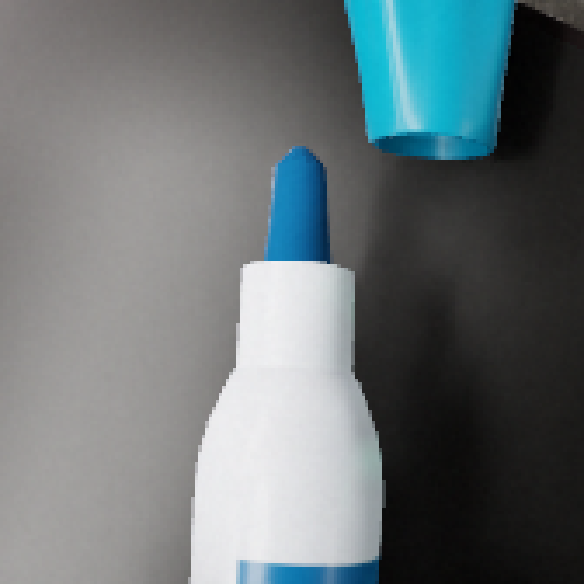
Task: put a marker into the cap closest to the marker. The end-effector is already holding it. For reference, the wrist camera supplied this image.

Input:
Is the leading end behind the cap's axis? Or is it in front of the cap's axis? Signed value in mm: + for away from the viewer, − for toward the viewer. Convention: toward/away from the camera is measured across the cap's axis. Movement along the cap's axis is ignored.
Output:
-5

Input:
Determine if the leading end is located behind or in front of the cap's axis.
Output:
In front

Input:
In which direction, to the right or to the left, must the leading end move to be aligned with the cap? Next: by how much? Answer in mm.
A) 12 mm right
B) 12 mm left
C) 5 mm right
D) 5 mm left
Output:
A

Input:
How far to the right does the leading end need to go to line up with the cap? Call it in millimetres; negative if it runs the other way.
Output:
12

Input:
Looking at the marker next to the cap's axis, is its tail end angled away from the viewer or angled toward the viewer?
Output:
Toward

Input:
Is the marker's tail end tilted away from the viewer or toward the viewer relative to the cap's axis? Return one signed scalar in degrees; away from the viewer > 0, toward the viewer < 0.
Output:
-7

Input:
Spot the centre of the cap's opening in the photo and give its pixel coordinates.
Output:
(431, 146)

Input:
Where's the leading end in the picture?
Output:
(300, 149)

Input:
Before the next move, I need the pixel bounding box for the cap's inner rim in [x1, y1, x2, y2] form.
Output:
[376, 134, 487, 158]

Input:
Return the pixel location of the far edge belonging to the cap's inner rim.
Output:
(427, 157)

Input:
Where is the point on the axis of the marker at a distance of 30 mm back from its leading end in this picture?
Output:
(290, 466)

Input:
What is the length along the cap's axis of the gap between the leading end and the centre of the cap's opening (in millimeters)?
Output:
2 mm

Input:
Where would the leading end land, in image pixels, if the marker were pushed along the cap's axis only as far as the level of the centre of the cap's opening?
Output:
(300, 129)

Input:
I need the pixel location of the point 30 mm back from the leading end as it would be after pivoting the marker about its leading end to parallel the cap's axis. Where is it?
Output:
(294, 461)

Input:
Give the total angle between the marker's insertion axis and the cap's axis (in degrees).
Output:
7 degrees
